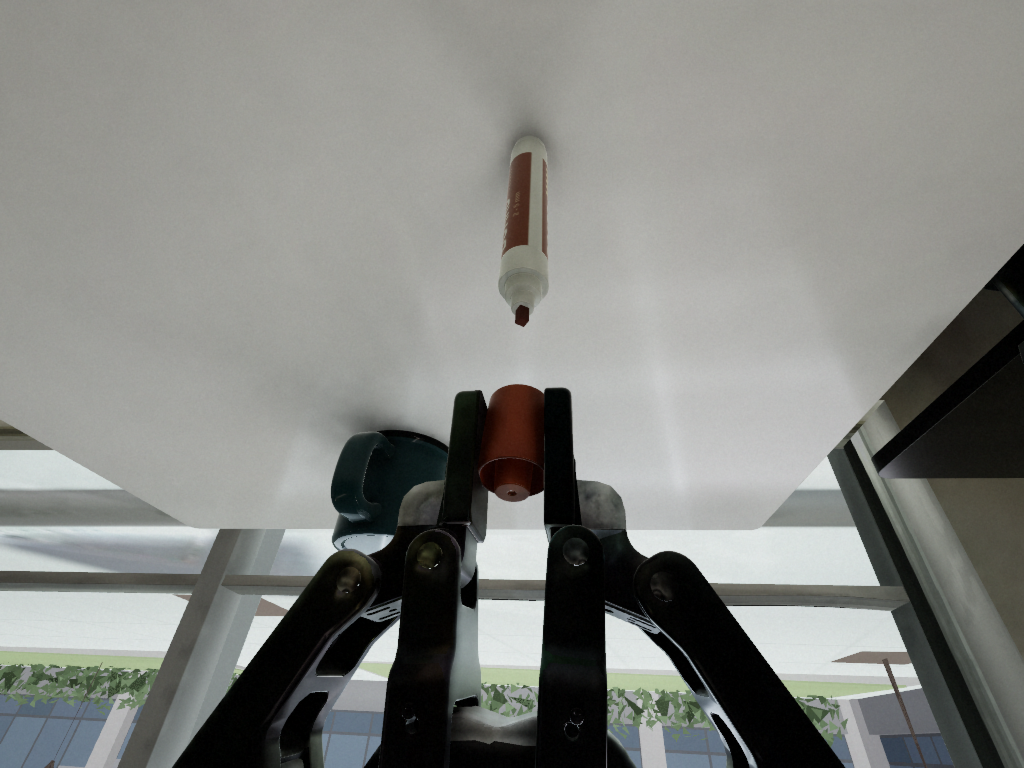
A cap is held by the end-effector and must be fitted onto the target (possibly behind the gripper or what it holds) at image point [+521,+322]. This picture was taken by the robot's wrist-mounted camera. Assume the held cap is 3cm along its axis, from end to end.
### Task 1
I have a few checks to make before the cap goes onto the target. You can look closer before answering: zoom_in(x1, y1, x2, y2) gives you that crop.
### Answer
zoom_in(440, 270, 670, 500)
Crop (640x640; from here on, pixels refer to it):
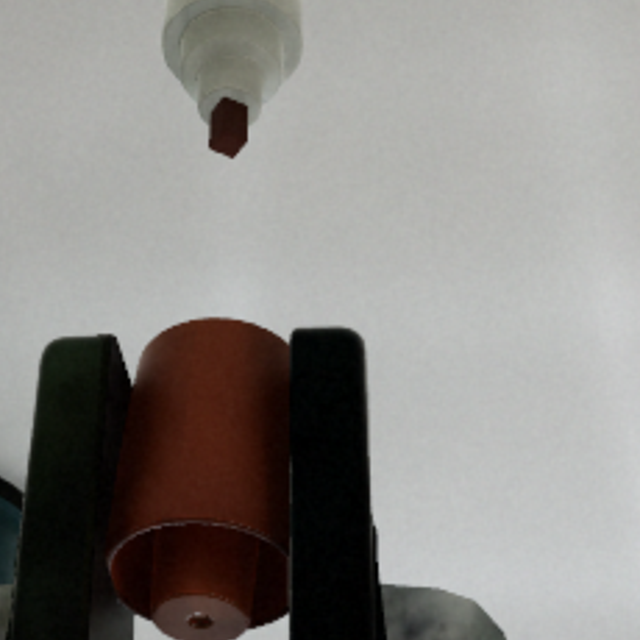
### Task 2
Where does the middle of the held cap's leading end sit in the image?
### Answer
(221, 374)
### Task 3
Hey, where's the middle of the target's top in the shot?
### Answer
(227, 146)
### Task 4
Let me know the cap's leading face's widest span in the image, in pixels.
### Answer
170
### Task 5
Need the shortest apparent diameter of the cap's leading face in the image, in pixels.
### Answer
113
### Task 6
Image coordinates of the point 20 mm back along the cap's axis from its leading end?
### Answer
(207, 528)
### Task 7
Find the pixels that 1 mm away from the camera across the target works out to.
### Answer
6.0
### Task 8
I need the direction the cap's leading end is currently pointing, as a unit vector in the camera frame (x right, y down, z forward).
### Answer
[0.08, -0.71, 0.70]
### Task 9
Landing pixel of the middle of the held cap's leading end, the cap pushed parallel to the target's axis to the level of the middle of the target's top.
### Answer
(229, 177)
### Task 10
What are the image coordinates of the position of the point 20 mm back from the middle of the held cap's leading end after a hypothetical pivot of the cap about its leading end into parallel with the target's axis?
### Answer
(214, 542)
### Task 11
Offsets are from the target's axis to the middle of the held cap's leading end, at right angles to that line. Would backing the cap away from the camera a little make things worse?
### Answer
Yes
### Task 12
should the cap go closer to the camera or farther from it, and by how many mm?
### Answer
closer to the camera, 5.3 mm
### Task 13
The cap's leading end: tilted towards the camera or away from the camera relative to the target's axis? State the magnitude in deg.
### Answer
7° away
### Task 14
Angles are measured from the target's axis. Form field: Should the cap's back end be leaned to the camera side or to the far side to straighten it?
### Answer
The back end should be leaned 7° to the far side.
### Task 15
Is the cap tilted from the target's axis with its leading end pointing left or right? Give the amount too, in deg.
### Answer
2° right
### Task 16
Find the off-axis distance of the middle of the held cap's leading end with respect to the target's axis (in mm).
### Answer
5.3
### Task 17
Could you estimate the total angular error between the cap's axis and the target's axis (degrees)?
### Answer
7
